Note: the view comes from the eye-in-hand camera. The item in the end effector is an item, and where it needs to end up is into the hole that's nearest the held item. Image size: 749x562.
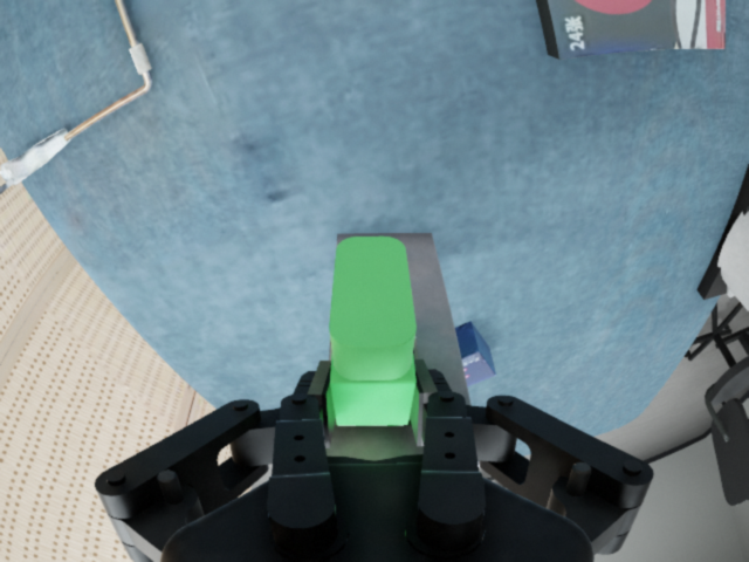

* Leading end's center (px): (371, 368)
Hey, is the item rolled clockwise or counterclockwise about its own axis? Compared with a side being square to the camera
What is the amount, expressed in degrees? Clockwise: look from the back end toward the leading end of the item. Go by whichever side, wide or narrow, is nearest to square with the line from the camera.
Counterclockwise, 1.8 degrees
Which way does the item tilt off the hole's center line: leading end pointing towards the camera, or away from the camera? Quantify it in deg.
Towards, 1.3 degrees
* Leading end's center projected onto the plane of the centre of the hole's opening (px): (371, 373)
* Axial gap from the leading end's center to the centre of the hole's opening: 4.8 mm
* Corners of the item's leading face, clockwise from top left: (341, 319), (399, 319), (408, 425), (336, 426)
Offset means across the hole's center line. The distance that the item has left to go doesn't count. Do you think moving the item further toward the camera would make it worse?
Yes
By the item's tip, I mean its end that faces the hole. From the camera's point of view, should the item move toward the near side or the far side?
Toward the far side.
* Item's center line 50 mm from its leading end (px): (373, 293)
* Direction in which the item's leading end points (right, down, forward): [-0.02, 0.74, 0.67]
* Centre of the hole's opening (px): (387, 367)
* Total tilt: 1.4 degrees
